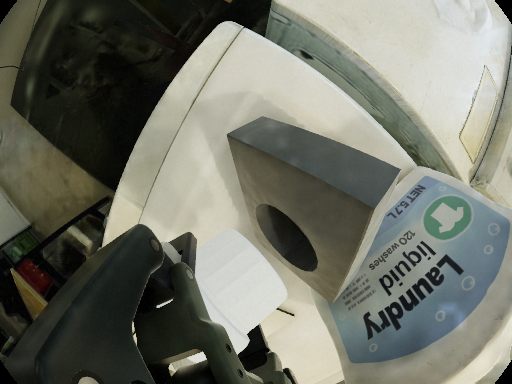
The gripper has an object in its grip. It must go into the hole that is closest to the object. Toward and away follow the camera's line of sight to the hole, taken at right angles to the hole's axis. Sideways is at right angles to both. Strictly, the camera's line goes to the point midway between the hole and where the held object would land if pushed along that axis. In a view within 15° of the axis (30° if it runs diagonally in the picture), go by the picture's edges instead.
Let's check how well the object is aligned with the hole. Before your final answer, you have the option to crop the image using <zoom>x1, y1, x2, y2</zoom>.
<zoom>170, 160, 380, 370</zoom>
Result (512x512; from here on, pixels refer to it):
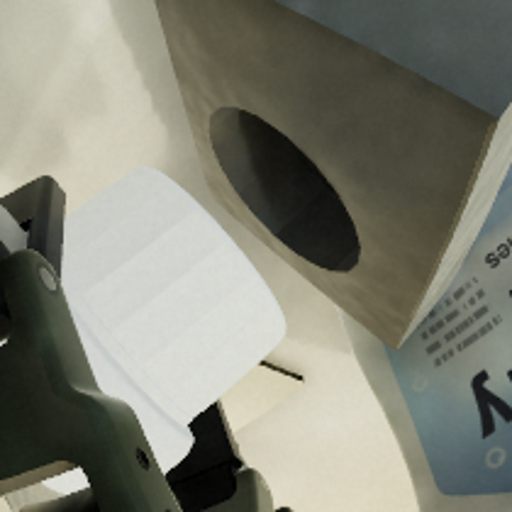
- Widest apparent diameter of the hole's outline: 210 px
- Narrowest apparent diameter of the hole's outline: 78 px
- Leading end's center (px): [211, 251]
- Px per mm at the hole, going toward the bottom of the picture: 3.5
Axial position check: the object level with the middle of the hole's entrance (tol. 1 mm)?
No
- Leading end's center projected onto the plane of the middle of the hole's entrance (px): [283, 190]
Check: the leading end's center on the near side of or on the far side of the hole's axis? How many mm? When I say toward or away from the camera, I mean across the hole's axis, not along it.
Near side, 5 mm
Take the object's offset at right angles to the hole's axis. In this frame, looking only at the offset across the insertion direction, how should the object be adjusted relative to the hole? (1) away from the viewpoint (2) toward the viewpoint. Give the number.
1
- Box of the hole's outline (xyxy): [208, 106, 360, 271]
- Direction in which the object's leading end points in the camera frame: [0.75, -0.53, 0.38]
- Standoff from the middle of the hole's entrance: 26 mm
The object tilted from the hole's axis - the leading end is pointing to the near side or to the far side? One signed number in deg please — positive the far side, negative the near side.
-1
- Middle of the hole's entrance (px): [278, 194]
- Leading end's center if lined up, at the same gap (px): [208, 253]
